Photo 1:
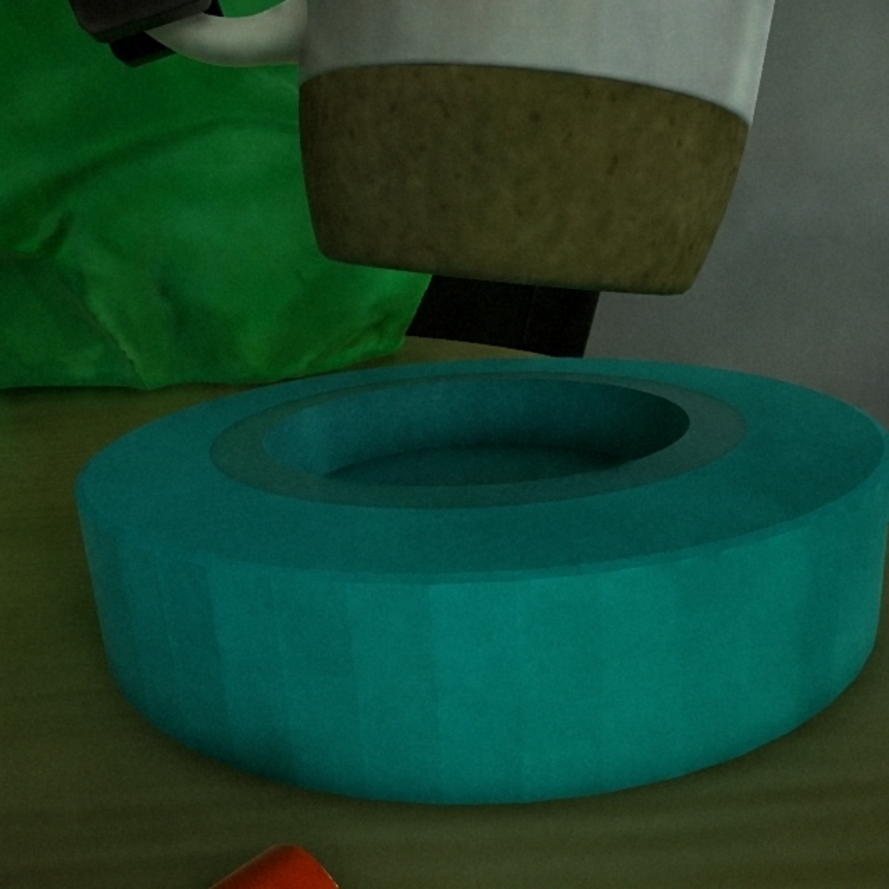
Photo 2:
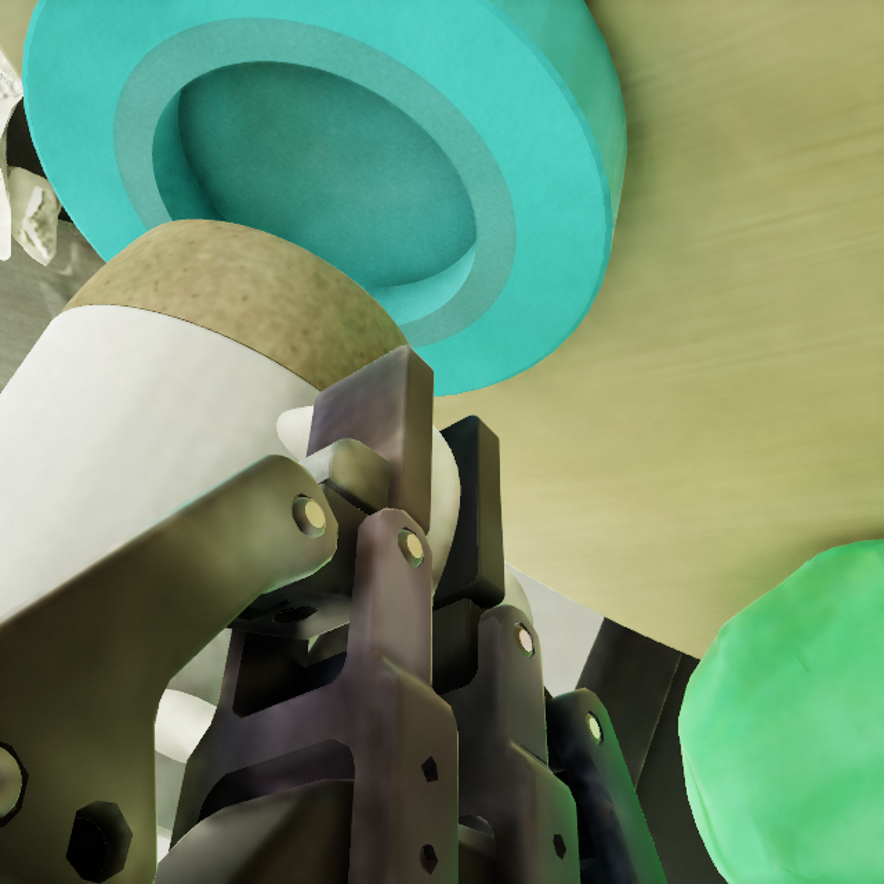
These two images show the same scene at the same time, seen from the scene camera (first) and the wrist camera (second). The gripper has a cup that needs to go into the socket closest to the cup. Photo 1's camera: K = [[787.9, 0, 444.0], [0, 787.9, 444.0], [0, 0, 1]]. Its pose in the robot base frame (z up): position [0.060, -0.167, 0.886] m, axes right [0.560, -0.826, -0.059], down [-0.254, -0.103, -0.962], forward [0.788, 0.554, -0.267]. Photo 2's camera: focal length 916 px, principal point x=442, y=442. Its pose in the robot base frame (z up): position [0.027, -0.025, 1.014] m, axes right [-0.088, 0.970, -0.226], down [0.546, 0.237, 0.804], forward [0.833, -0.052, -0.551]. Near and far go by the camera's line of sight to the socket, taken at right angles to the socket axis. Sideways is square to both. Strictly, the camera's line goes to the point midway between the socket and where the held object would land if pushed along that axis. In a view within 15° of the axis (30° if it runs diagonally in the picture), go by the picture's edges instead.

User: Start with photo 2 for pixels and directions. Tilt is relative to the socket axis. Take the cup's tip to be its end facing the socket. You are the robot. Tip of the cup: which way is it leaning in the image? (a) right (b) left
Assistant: a
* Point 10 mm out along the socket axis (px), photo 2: x=301, y=241
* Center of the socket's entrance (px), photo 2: x=313, y=214
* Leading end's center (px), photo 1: x=501, y=276
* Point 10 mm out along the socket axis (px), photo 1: x=471, y=370
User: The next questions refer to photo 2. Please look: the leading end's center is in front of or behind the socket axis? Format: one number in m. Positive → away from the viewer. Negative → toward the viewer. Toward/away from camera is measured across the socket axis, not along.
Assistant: +0.012
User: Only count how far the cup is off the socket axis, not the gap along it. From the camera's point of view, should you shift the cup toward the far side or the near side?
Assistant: The near side
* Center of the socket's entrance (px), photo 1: x=473, y=419
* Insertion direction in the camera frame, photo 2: [0.23, -0.80, 0.55]
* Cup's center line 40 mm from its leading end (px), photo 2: x=205, y=460
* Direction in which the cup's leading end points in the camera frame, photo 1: [-0.10, 0.97, 0.24]
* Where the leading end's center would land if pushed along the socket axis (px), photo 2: x=312, y=249
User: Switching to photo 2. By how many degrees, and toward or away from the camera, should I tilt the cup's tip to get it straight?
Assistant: 8 degrees, away from the camera.
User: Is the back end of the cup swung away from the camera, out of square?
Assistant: Yes
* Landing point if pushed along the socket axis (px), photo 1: x=506, y=406
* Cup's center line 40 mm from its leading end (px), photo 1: x=525, y=67
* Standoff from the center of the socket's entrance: 0.027 m
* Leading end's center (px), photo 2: x=279, y=325
